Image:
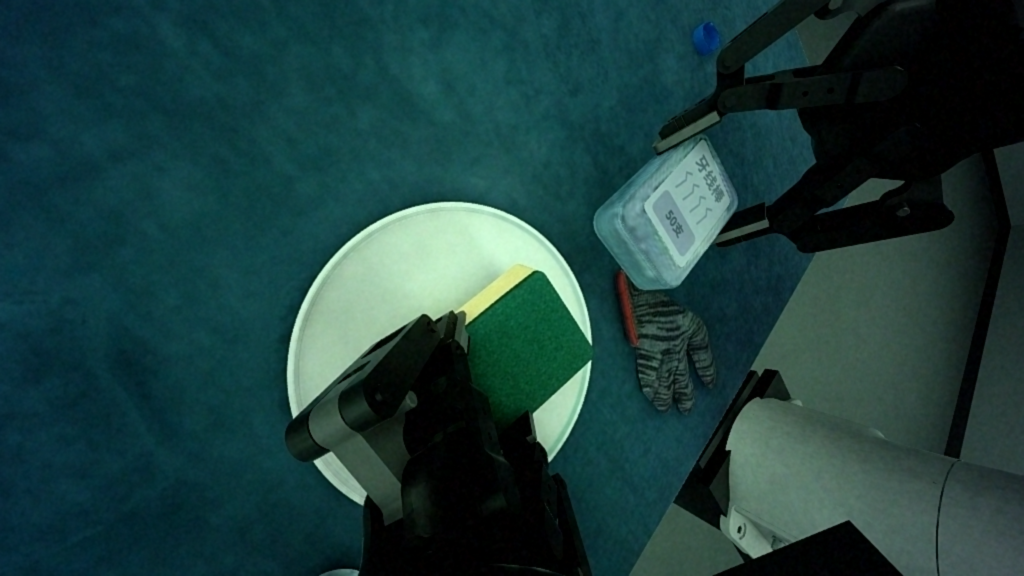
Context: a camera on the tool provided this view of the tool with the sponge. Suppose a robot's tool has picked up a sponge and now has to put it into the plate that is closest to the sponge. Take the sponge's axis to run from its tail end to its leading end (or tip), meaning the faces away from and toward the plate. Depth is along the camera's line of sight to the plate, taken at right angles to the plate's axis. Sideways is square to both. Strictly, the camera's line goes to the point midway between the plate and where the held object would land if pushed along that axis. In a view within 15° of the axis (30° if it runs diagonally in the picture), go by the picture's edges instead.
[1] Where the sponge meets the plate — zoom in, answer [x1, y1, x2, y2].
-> [160, 66, 670, 576]
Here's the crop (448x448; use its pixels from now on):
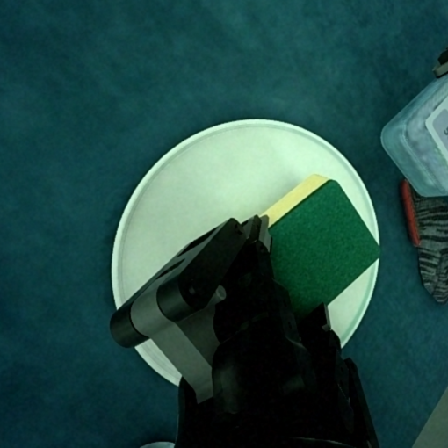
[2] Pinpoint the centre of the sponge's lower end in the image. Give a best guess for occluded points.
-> x=281, y=255
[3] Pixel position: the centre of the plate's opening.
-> x=273, y=254
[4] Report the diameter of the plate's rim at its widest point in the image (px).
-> 278
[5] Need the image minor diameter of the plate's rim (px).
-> 251
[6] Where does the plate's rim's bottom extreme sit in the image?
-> x=218, y=394
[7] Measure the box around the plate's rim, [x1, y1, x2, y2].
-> [118, 123, 376, 394]
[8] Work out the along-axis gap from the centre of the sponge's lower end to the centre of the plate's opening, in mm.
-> 18
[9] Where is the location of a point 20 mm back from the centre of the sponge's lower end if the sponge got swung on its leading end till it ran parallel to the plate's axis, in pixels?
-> x=293, y=259
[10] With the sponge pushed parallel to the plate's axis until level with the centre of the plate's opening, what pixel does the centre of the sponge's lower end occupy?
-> x=272, y=251
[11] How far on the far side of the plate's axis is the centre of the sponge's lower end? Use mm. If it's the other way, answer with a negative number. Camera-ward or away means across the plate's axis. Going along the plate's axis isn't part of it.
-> -2
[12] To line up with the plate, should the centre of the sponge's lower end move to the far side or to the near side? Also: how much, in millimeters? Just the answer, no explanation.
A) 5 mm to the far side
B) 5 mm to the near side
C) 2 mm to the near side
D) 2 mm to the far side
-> D
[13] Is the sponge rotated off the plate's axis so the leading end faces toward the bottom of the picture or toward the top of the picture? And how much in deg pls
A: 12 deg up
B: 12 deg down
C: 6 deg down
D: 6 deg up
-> A
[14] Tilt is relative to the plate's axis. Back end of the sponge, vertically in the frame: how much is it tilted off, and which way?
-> 12°, down
